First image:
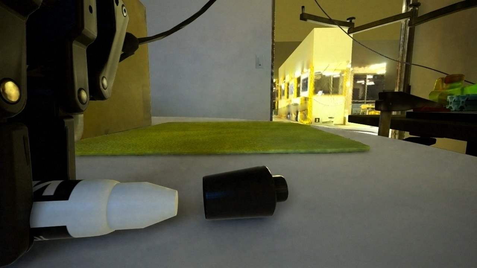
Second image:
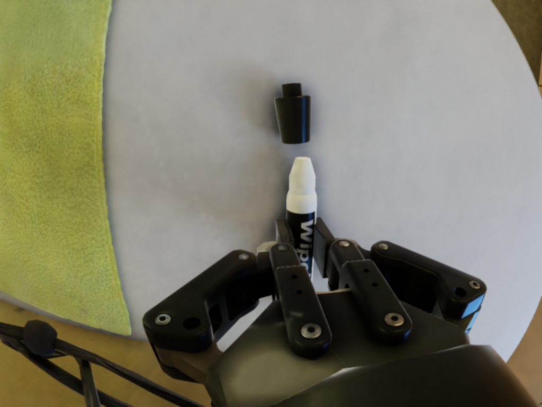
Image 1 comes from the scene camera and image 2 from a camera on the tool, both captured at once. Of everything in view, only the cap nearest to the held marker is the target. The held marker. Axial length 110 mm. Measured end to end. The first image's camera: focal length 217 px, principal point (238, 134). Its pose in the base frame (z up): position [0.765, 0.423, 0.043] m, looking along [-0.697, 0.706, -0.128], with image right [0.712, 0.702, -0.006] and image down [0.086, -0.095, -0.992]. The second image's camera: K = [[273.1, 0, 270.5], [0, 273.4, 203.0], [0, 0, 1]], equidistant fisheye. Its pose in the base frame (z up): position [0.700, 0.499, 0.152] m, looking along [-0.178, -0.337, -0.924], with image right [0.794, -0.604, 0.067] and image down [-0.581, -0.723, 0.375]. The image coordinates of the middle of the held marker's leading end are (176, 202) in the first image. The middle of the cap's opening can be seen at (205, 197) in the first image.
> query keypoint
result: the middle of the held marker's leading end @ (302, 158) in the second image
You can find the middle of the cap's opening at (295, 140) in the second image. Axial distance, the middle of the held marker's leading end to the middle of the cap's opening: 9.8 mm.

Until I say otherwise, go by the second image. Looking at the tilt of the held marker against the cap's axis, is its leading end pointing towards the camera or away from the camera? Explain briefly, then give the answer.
Leading end at (302, 158)
50 mm back along its center line: (300, 241)
If it were straight, that would be at (306, 238)
The difference has a component of 2.2 px towards the camera
At about 0.86 px/mm, that's 2.2 / 0.86 = 2.6 mm
Its tail end leans asin(2.6 / 50) = 3° that way, so its leading end points away from the camera
Final answer: Away
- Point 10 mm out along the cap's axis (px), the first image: (176, 200)
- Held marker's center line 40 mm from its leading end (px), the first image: (42, 209)
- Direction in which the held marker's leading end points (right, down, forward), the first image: [0.99, 0.00, 0.15]
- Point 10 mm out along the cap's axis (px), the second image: (297, 158)
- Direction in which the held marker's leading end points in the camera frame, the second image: [-0.01, -0.93, -0.36]
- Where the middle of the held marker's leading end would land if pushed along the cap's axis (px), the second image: (301, 140)
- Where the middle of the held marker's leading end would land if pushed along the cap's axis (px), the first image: (206, 199)
